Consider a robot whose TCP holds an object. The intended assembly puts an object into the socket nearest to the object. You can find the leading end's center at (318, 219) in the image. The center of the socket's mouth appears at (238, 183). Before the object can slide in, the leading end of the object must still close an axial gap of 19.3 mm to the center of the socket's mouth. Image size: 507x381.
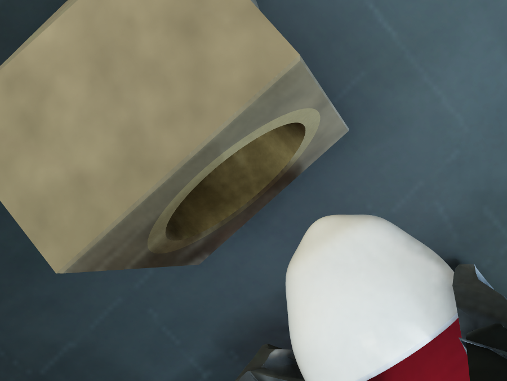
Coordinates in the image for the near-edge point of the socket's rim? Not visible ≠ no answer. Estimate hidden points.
(219, 164)
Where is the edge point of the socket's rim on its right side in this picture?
(305, 127)
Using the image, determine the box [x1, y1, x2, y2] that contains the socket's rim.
[165, 122, 305, 240]
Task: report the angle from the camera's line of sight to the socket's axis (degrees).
75
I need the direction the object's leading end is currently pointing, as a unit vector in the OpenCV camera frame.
[-0.51, -0.85, 0.07]
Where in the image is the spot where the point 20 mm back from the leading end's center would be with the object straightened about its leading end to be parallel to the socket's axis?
(378, 289)
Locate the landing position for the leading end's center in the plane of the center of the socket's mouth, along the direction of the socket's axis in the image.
(261, 154)
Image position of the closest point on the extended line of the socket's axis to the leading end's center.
(292, 246)
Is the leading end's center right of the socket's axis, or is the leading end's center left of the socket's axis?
Right
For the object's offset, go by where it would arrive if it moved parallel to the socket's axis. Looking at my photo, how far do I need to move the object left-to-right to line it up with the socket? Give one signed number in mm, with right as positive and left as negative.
-8 mm
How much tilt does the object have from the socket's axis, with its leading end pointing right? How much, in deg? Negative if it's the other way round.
10
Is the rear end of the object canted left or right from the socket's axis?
Left
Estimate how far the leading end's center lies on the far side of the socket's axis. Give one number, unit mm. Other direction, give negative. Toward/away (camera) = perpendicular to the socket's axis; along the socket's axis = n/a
-6
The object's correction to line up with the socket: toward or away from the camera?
Away
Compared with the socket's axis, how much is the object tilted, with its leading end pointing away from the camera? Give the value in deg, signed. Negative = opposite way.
-6
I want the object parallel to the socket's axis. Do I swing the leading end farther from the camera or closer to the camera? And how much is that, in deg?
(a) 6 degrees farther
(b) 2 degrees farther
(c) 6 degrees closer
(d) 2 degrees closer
a
